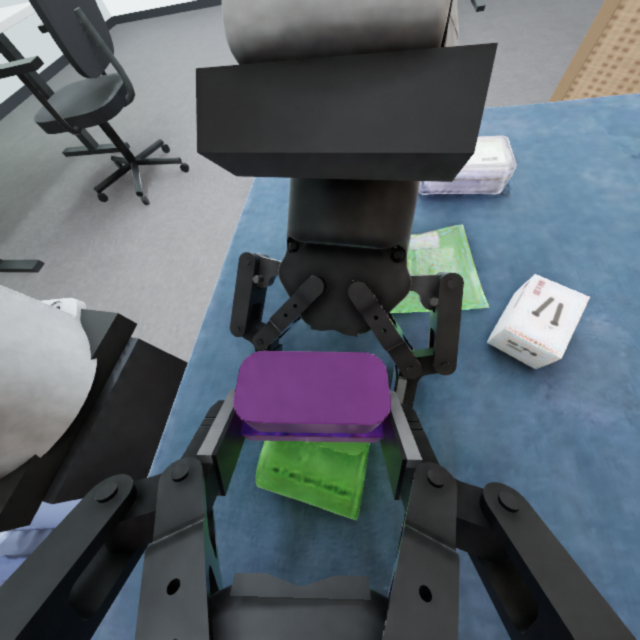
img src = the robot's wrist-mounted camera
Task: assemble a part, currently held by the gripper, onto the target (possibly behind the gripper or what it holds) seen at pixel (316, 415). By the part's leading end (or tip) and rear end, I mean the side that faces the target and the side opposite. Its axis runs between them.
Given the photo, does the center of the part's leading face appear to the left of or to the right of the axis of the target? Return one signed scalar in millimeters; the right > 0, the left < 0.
0
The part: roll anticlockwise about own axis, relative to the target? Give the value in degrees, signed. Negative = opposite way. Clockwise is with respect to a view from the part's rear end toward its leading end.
+14
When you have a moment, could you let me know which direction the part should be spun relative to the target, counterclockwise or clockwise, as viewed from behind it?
Clockwise
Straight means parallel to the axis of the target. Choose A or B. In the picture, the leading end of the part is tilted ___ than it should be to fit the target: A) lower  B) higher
A
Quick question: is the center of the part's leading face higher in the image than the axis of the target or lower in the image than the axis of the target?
higher
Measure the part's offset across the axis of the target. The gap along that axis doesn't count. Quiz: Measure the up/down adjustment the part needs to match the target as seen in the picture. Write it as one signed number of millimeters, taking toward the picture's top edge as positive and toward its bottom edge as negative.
-3 mm
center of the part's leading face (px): (314, 409)
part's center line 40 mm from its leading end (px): (312, 386)
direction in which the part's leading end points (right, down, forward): [0.00, 0.53, 0.85]
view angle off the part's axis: 13°
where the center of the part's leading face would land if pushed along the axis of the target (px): (315, 410)
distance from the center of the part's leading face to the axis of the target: 3 mm
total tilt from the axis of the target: 9°
